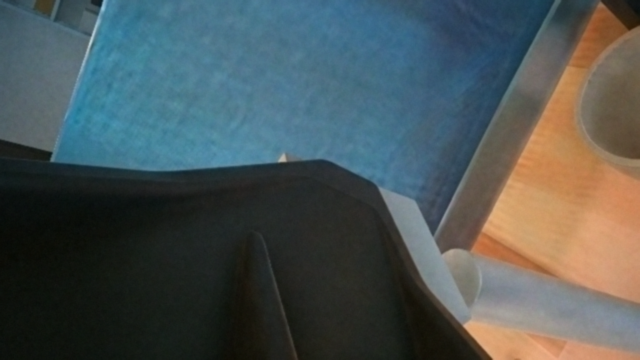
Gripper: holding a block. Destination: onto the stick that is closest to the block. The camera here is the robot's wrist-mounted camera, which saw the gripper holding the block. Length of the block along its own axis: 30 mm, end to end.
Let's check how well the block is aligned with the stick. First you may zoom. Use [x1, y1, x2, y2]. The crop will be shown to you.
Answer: [350, 130, 580, 360]
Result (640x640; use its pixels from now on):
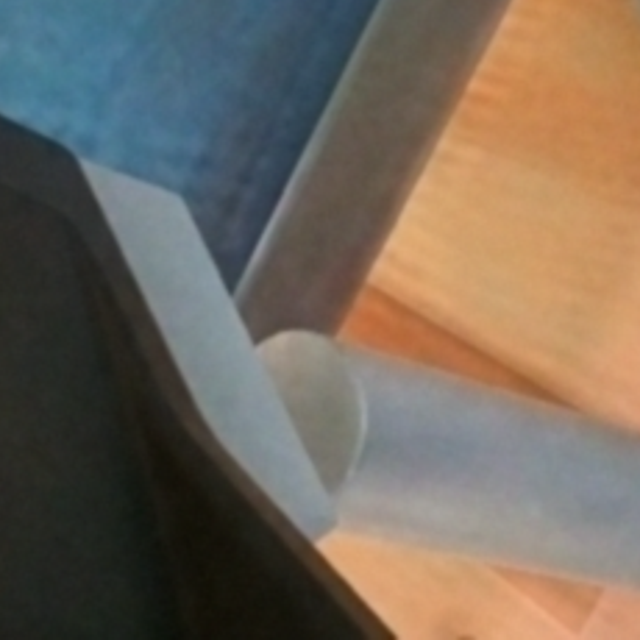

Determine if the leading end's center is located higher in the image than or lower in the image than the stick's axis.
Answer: lower

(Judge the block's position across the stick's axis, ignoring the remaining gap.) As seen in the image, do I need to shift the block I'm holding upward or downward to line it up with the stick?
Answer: upward

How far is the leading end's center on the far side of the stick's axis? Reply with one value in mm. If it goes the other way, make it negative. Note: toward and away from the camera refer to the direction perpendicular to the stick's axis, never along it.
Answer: -2.8

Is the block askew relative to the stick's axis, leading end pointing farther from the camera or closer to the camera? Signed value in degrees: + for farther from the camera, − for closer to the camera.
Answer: -1
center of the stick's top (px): (285, 422)
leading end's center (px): (121, 466)
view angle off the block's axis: 50°
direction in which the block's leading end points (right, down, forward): [0.83, 0.29, 0.47]
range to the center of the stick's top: 11.1 cm
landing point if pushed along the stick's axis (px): (299, 504)
